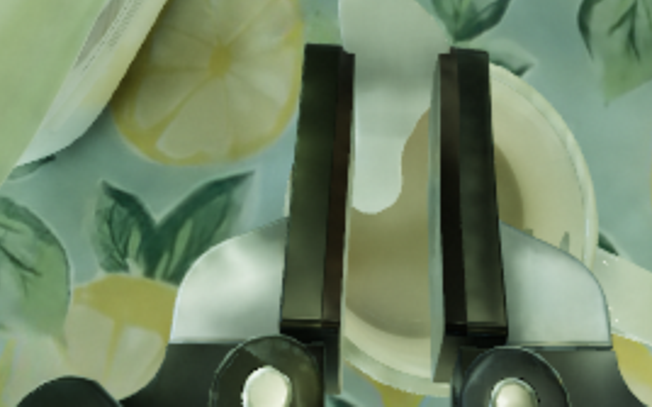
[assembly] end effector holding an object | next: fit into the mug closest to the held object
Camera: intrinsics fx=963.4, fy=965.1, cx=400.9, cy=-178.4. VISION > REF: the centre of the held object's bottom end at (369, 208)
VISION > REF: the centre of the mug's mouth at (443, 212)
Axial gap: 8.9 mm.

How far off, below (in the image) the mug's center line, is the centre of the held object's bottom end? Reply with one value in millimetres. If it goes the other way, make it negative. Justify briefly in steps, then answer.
Leading end at (369, 208), mug at (443, 212)
Gap along the axis ≈ 8.9 mm
Pushed straight in, it lands at (369, 209)
Its miss has a component of 3.1 px up in the image
Scale that way ≈ 4.13 px/mm
Offset = 3.1 / 4.13 = 0.8 mm
Final answer: -0.8

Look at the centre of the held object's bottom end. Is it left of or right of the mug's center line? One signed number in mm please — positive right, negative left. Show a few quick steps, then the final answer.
Leading end at (369, 208), mug at (443, 212)
Gap along the axis ≈ 8.9 mm
Pushed straight in, it lands at (369, 209)
Its miss has a component of 73.9 px left
Scale that way ≈ 3.82 px/mm
Offset = 73.9 / 3.82 = 19.3 mm
Final answer: -19.3

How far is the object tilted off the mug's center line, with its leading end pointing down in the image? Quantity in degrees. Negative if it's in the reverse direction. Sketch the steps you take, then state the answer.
Leading end at (369, 208)
50 mm back along its center line: (374, 170)
If it were straight, that would be at (375, 205)
The difference has a component of 35.1 px up in the image
At about 5.19 px/mm, that's 35.1 / 5.19 = 6.8 mm
Its back end leans asin(6.8 / 50) = 8° that way, so its leading end points down in the image
Final answer: 8

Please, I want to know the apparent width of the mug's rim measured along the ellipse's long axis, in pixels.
314 px

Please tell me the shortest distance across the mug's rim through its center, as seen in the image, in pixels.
285 px

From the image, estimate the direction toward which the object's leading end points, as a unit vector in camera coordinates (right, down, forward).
[-0.05, 0.51, 0.86]

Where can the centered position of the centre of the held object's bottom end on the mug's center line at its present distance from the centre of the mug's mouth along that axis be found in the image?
(446, 212)
